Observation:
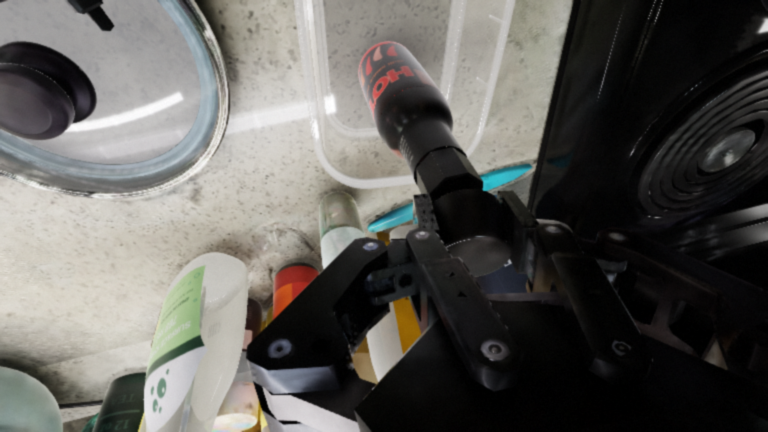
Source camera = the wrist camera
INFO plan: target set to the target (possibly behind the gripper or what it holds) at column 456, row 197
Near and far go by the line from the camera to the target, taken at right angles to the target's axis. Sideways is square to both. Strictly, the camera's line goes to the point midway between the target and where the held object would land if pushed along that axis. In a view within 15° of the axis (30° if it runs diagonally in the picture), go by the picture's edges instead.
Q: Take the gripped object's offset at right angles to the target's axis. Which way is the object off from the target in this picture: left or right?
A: left
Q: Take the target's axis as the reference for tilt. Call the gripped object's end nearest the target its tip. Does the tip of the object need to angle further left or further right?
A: Further left
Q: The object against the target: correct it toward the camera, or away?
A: toward the camera
